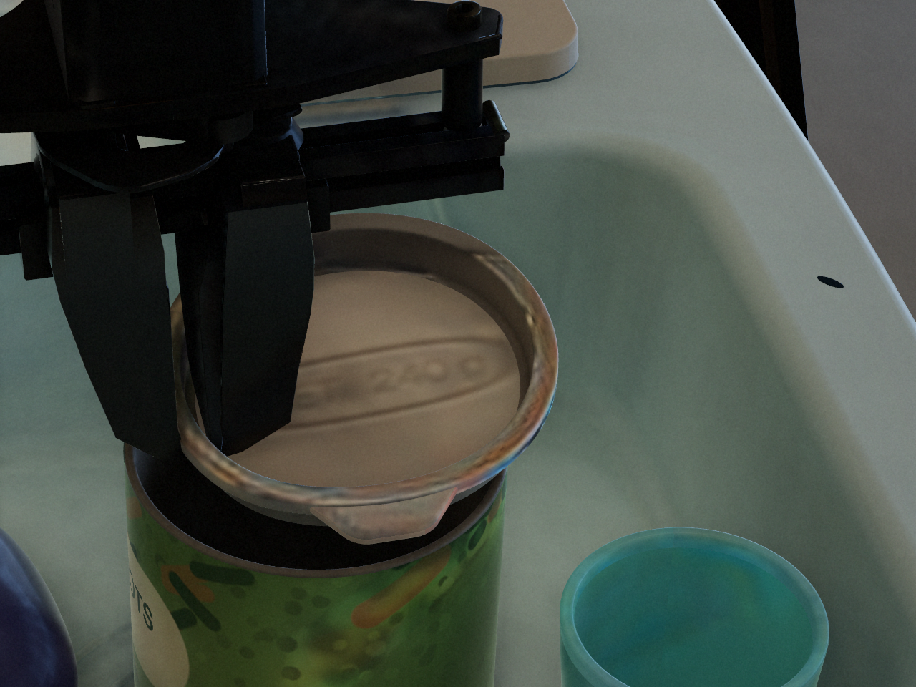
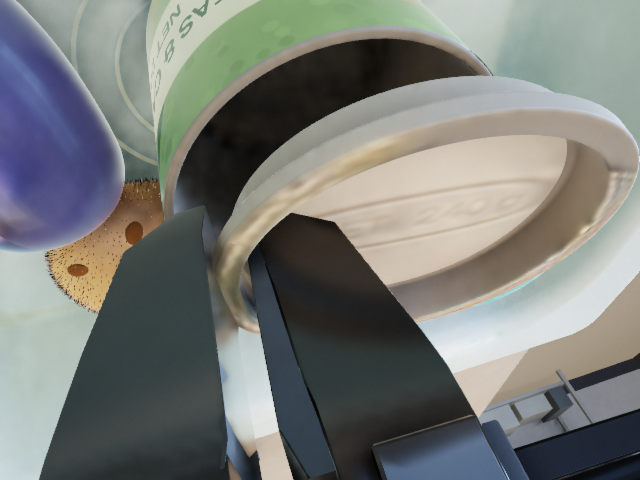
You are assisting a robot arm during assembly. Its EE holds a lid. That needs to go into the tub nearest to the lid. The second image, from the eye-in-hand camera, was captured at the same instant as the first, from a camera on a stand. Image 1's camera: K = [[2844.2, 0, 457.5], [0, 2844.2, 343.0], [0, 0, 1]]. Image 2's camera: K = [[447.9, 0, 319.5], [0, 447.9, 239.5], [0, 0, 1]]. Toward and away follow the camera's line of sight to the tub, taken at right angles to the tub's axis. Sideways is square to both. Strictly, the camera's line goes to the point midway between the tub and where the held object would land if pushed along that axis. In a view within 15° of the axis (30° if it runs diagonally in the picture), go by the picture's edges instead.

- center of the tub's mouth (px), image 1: (316, 444)
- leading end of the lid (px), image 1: (358, 395)
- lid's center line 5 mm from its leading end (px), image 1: (357, 375)
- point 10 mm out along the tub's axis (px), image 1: (317, 397)
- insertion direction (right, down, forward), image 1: [-0.05, 0.78, 0.62]
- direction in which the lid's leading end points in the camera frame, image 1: [0.00, 0.66, 0.75]
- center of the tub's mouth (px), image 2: (345, 200)
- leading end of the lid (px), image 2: (399, 213)
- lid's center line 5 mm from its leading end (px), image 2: (409, 238)
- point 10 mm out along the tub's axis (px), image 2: (364, 241)
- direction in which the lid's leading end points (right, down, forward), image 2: [-0.22, -0.84, 0.50]
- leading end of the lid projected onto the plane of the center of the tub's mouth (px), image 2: (382, 184)
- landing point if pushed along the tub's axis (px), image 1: (357, 431)
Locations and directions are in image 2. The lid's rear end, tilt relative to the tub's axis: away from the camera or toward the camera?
away
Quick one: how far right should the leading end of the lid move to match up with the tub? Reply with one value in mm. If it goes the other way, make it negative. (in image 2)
-7
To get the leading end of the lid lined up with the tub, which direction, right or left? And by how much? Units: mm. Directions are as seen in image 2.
left, 7 mm
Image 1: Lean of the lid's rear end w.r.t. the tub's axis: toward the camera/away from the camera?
toward
